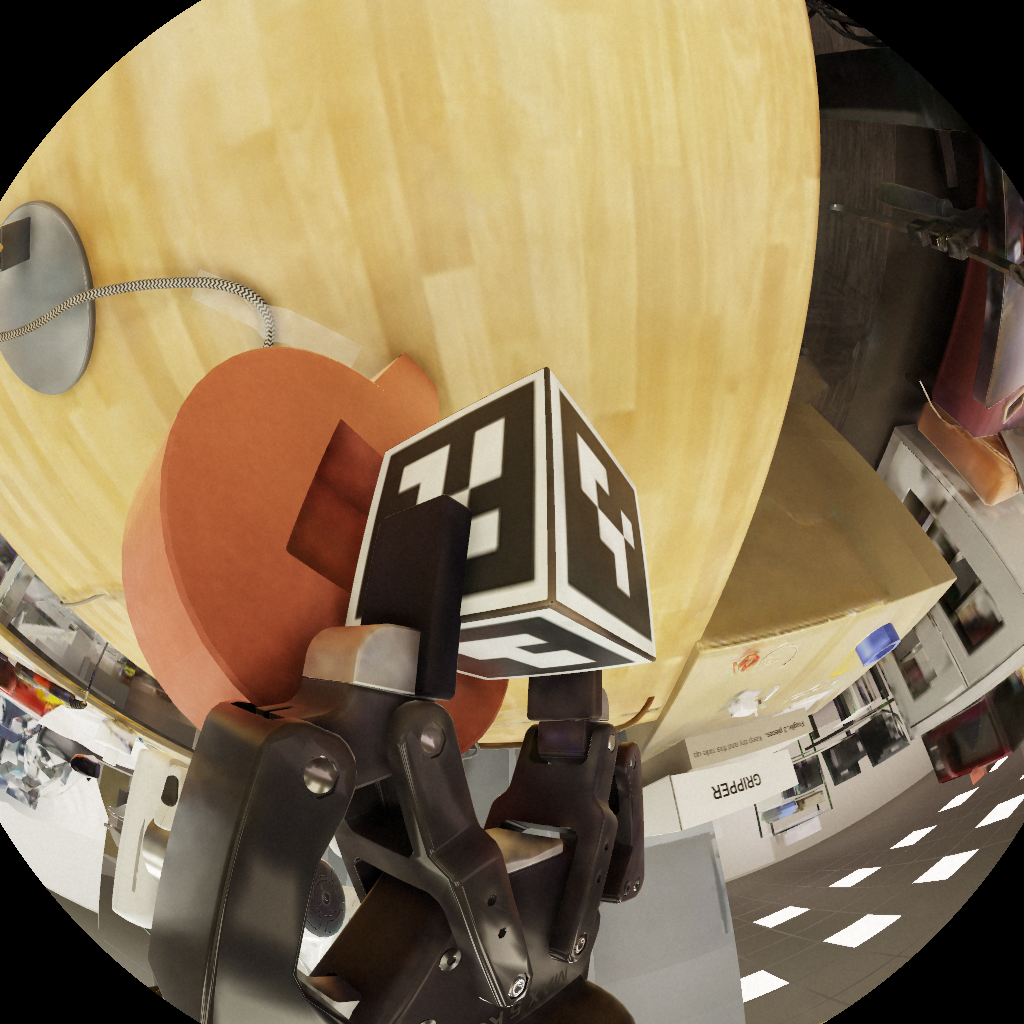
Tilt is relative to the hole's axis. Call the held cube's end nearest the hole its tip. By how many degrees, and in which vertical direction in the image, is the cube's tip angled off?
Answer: 8° up
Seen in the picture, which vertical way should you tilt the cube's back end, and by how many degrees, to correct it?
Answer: Up, 8°
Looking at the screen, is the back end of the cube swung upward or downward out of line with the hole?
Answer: downward
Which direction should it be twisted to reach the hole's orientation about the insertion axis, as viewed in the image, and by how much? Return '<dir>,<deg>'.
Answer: clockwise,8
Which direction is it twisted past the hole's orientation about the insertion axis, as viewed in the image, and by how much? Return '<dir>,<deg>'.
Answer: counterclockwise,8
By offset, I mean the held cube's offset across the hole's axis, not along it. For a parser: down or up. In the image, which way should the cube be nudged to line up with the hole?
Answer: up
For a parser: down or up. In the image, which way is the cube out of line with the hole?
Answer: down
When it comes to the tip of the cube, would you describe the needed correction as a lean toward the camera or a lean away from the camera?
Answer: Toward
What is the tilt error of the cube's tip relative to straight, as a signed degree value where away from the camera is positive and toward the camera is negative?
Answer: +11°
